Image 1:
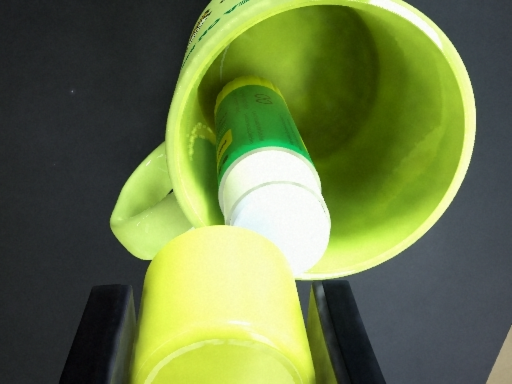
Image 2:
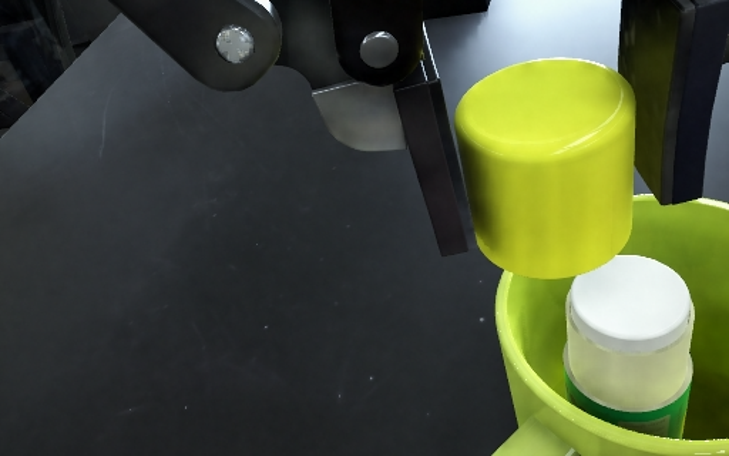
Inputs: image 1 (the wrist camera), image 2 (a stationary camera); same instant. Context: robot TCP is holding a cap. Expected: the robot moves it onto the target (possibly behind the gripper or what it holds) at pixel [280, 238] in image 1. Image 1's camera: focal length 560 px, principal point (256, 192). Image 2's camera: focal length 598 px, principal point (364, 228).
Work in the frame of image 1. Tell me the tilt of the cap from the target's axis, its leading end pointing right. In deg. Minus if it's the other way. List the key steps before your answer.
Leading end at (219, 290)
20 mm back along its center line: (221, 359)
If it were straight, that would be at (221, 358)
The difference has a component of 0.5 px left
At about 5.83 px/mm, that's 0.5 / 5.83 = 0.1 mm
Its rear end leans asin(0.1 / 20) = 0° that way
So: 0

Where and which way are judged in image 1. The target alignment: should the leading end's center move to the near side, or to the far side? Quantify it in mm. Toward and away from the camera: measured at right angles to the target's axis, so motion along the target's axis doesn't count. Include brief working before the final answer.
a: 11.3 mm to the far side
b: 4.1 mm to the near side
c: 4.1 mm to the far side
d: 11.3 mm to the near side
Image 1: leading end at (219, 290), target at (280, 238)
Image 2: leading end at (549, 222), target at (628, 292)
Let g be the gap along the axis, d the offset away from image 1's camera, and s the offset to the right in image 1
s ≈ -14.9 mm
In image 1 it looks 7.5 mm out along the axis: 0.51 g + 0.86 d + 0.09 s = 7.5
In image 2 it looks 13.1 mm out along the axis: 0.65 g - 0.67 d + 0.36 s = 13.1
Solving: g = 24.2 mm, d = -4.1 mm
So: c

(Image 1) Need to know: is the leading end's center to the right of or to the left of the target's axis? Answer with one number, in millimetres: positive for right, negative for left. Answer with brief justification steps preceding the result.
Leading end at (219, 290), target at (280, 238)
Gap along the axis ≈ 24.2 mm
Pushed straight on, it lands at (218, 232)
Its miss has a component of 60.9 px left
Scale that way ≈ 4.08 px/mm
Offset = 60.9 / 4.08 = 14.9 mm
So: -14.9
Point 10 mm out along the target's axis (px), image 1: (285, 260)
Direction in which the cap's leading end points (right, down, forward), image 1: [-0.07, -0.44, 0.90]
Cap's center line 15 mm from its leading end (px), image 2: (545, 165)
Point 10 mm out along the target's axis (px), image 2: (629, 262)
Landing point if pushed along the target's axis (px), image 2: (556, 299)
